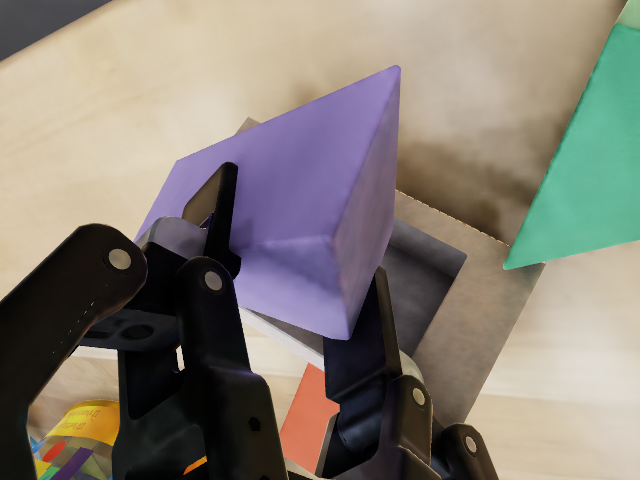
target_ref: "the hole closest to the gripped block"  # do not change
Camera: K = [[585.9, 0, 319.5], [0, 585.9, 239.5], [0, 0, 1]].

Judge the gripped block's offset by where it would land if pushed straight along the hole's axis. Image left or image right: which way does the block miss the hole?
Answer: Image left
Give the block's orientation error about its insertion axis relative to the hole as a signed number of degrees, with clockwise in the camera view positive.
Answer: -11°
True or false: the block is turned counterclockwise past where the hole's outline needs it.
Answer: True
